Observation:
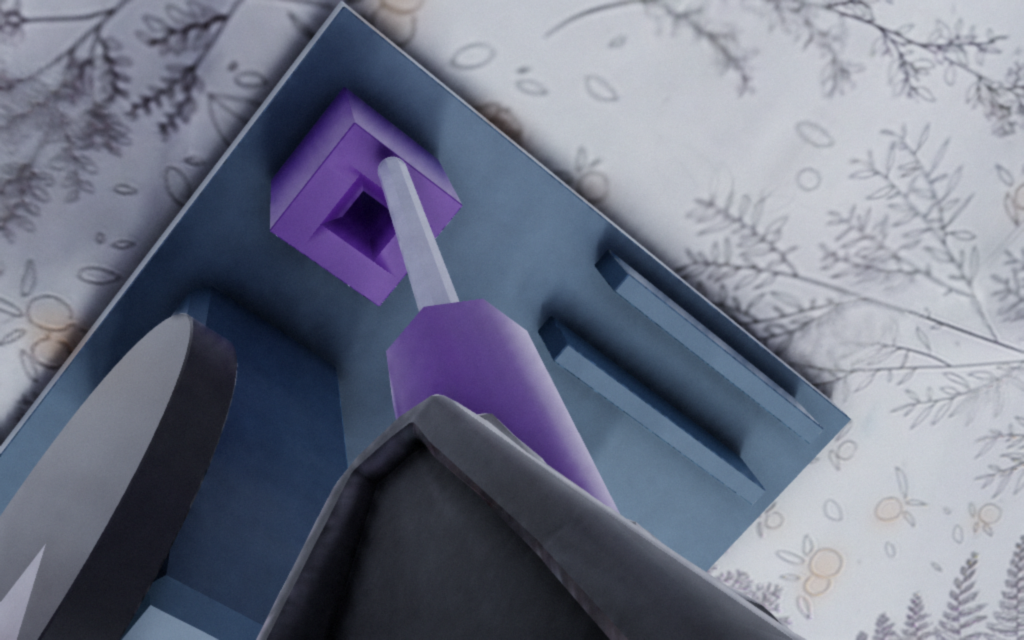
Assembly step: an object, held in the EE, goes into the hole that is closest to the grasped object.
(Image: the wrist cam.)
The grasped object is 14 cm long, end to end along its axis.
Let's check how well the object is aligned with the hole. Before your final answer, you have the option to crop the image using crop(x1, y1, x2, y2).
crop(210, 0, 530, 320)
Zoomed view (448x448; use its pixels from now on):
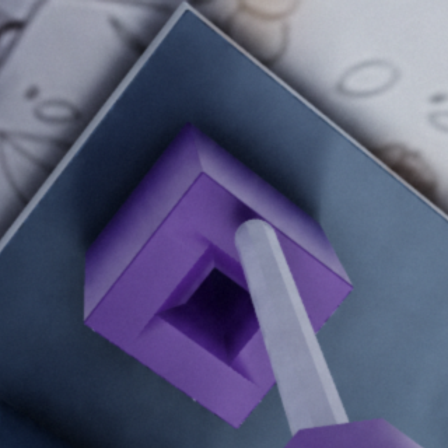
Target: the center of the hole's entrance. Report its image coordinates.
(220, 305)
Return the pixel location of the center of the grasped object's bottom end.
(253, 234)
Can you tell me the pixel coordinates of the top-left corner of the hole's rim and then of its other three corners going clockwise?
(212, 248), (278, 297), (227, 360), (161, 312)
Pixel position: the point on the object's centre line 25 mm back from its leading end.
(273, 291)
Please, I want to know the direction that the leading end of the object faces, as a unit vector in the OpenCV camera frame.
[-0.19, -0.39, 0.90]
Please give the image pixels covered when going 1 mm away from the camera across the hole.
7.1
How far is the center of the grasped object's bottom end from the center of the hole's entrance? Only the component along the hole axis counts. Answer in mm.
2.7 mm
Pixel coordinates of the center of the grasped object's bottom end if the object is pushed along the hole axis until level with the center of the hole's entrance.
(251, 229)
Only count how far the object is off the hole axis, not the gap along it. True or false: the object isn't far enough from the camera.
True
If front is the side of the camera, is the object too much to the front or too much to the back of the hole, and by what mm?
Too much to the front, 8.8 mm.
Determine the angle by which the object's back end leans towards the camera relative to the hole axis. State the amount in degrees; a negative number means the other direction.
-0.7
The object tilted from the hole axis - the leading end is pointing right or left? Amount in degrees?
0.3° right
